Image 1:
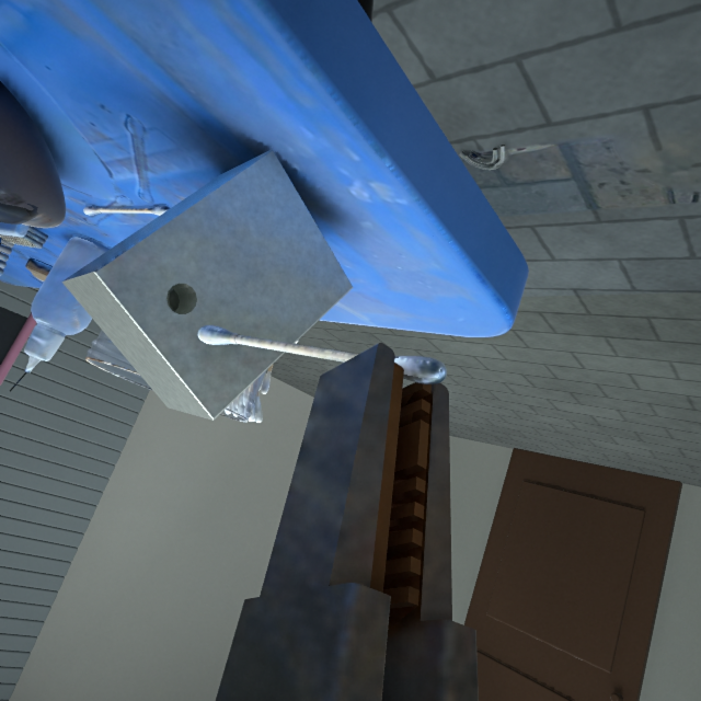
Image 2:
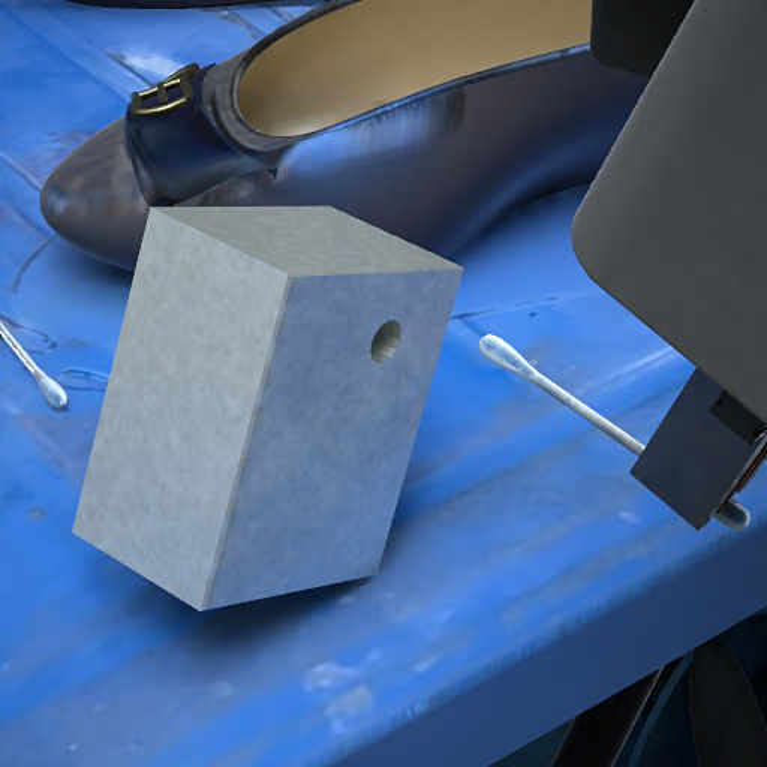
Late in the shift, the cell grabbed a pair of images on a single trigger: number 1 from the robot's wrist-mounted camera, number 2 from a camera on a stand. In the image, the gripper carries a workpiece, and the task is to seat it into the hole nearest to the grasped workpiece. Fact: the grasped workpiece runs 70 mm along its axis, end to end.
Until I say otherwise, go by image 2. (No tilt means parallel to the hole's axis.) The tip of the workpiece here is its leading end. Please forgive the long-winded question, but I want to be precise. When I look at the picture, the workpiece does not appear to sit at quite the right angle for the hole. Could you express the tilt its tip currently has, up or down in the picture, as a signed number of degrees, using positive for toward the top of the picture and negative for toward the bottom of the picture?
+7°
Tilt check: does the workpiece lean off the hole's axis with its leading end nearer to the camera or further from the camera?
Further
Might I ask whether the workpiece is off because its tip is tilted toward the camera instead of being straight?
No
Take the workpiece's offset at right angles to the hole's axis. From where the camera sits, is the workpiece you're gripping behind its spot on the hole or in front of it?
In front
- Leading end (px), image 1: [201, 333]
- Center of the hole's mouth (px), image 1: [182, 298]
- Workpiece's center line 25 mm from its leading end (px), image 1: [266, 344]
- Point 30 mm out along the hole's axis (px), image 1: [229, 293]
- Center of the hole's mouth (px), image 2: [385, 341]
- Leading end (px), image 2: [483, 341]
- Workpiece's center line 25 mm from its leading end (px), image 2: [569, 400]
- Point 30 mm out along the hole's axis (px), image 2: [503, 399]
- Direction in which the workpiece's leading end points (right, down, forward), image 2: [-0.60, -0.45, 0.67]
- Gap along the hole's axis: 25.0 mm
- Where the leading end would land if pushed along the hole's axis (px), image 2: [384, 294]
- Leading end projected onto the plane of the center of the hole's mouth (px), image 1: [164, 333]
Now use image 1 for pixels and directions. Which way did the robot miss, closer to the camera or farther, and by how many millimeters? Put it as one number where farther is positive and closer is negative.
-5.9 mm
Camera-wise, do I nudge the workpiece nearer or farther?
farther
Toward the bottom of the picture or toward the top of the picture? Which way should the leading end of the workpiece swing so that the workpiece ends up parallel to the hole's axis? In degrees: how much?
6 degrees down
